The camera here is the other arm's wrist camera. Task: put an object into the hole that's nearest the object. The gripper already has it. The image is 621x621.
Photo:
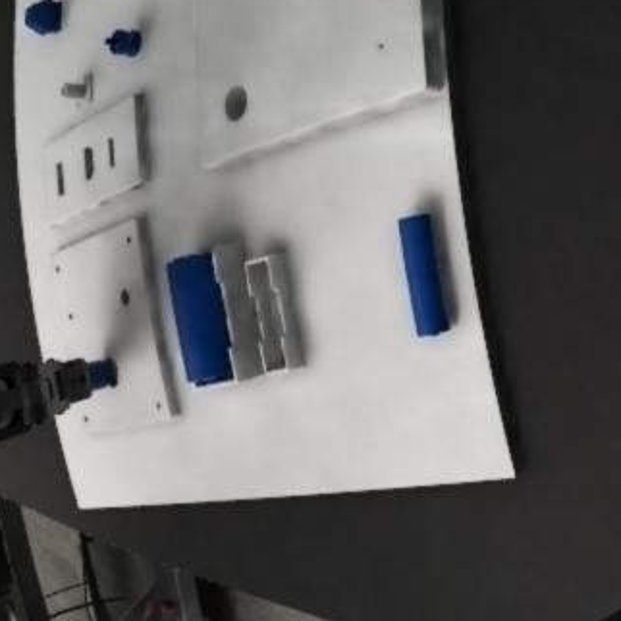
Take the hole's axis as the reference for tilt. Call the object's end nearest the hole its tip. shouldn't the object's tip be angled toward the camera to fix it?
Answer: yes
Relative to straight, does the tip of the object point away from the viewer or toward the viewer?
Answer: away
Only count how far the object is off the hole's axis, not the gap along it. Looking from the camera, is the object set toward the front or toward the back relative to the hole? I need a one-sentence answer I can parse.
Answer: It is set toward the back.
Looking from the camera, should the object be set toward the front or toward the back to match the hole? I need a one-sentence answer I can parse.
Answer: It should be set toward the front.
